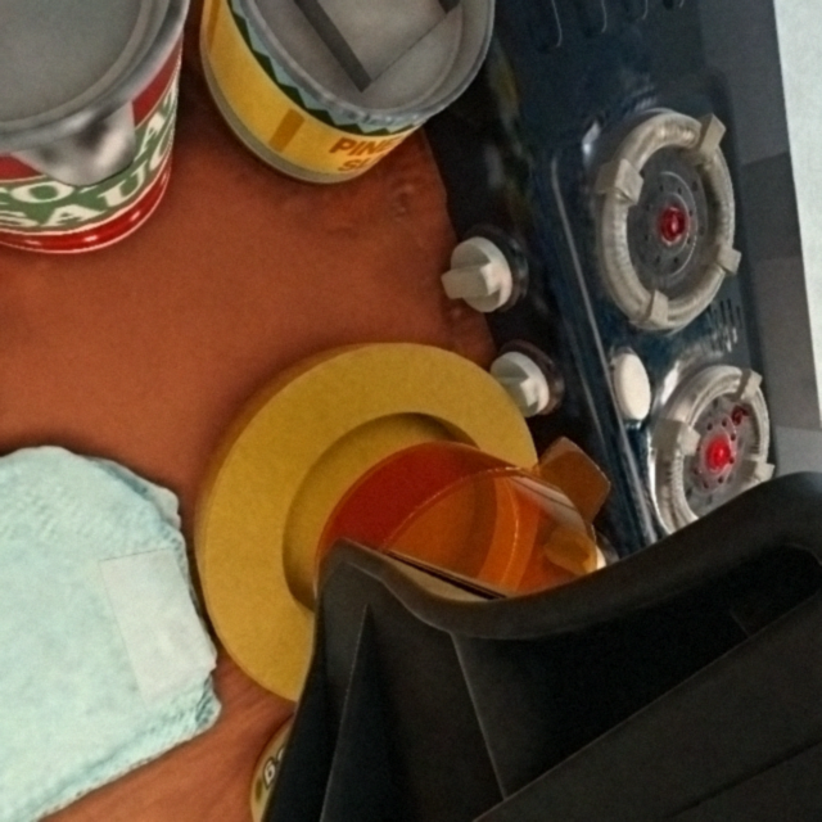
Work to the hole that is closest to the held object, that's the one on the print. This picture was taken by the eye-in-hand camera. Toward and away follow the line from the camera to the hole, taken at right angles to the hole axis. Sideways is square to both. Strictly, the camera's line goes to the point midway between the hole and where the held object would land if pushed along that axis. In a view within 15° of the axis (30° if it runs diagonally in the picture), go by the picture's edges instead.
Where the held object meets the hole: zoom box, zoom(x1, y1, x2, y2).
zoom(170, 280, 680, 790)
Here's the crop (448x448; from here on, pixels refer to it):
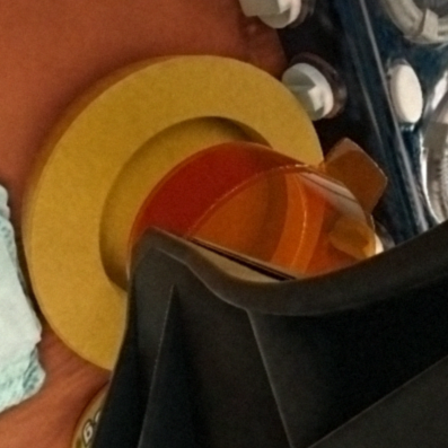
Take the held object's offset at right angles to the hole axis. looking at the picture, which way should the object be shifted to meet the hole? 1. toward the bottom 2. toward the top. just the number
2
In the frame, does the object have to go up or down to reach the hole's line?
It has to go up in the frame.
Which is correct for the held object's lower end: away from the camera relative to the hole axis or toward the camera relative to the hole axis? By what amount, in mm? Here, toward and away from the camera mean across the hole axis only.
Away, 8 mm
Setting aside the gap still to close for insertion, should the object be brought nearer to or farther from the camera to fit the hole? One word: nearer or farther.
nearer
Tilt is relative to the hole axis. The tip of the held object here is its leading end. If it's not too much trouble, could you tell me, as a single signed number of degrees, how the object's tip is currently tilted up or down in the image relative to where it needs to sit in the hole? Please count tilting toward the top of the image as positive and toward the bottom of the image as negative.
+4.5°
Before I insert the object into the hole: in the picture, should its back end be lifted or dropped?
Lifted
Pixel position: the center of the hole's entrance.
[204, 219]
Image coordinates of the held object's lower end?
[225, 239]
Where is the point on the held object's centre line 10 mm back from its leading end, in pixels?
[237, 251]
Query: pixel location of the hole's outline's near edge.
[127, 160]
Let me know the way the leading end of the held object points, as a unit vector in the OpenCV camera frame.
[-0.45, -0.21, 0.87]
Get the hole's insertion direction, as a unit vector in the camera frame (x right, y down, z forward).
[-0.47, -0.13, 0.87]
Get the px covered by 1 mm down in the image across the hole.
2.4
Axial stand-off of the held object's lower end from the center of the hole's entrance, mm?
9 mm
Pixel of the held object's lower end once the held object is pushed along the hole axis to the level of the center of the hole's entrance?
[215, 230]
